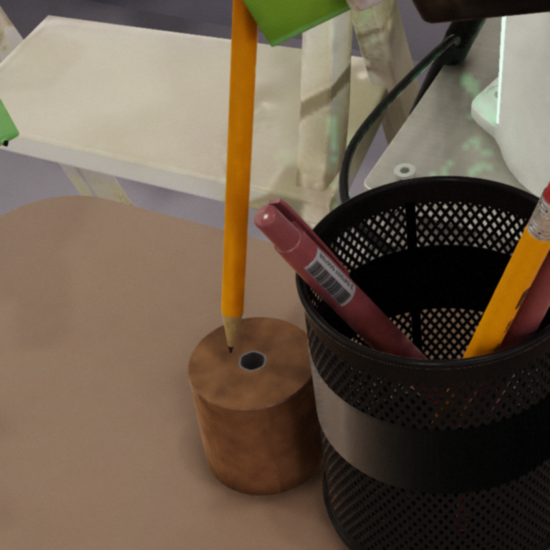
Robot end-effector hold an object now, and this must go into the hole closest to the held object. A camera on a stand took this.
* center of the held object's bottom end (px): [230, 352]
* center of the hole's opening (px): [252, 360]
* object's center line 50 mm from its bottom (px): [235, 230]
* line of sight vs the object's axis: 48.2°
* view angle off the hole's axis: 46.0°
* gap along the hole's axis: 3 mm
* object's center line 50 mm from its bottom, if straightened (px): [208, 235]
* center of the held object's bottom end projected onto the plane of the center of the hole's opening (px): [231, 359]
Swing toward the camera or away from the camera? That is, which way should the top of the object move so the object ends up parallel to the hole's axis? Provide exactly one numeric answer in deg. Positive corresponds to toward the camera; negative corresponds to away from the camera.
1.0
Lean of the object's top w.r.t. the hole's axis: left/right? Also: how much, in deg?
right, 9.7°
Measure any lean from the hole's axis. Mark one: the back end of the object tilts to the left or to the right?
right
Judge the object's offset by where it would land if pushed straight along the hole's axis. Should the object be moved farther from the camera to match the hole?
No
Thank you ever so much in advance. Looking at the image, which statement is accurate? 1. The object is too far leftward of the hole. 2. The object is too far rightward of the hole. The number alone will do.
1
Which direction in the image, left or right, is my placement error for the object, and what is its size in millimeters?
Left, 7 mm
